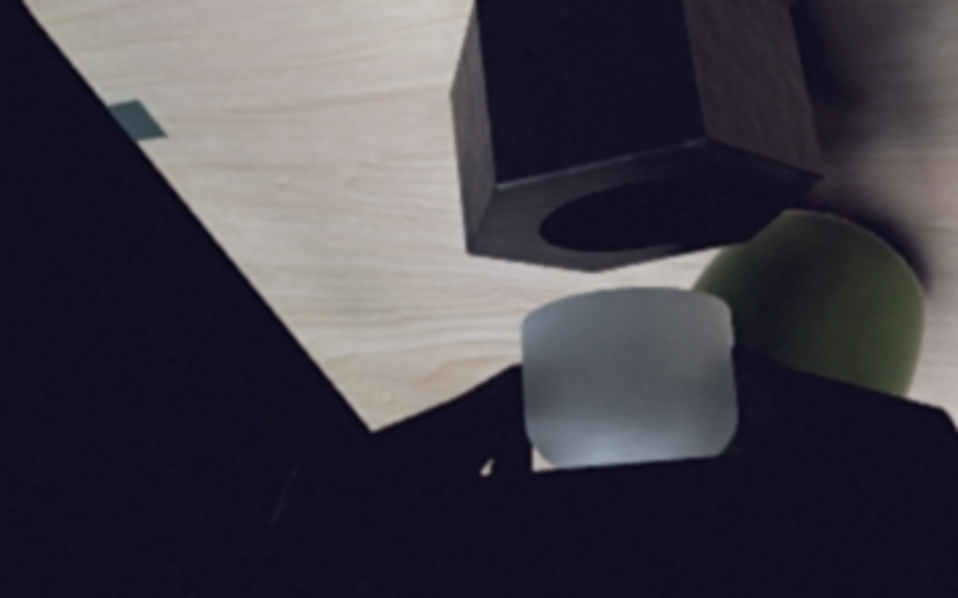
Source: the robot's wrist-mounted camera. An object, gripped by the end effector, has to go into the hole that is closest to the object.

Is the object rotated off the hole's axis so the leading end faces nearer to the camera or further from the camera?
further

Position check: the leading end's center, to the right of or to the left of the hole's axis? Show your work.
Leading end at [625, 320], hole at [639, 219]
Gap along the axis ≈ 24.2 mm
Pushed straight in, it lands at [609, 212]
Its miss has a component of 29.3 px to the left
Scale that way ≈ 4.58 px/mm
Offset = 29.3 / 4.58 = 6.4 mm
Answer: left

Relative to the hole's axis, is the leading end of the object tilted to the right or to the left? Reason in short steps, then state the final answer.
Leading end at [625, 320]
20 mm back along its center line: [631, 416]
If it were straight, that would be at [639, 416]
The difference has a component of 7.8 px to the left
At about 4.97 px/mm, that's 7.8 / 4.97 = 1.6 mm
Its tail end leans asin(1.6 / 20) = 5° that way, so its leading end points to the right
Answer: right

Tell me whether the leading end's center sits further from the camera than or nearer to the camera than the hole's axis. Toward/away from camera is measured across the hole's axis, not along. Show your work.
Leading end at [625, 320], hole at [639, 219]
Gap along the axis ≈ 24.2 mm
Pushed straight in, it lands at [609, 212]
Its miss has a component of 11.6 px nearer to the camera
Scale that way ≈ 1.49 px/mm
Offset = 11.6 / 1.49 = 7.8 mm
Answer: nearer

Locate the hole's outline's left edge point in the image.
[540, 234]

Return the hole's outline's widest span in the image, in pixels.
203 px

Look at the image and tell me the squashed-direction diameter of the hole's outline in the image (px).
65 px

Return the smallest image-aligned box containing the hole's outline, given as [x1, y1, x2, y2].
[539, 180, 740, 251]

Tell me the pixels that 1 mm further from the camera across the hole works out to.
1.4

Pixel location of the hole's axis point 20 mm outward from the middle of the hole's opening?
[653, 305]

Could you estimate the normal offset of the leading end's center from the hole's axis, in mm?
10.1 mm
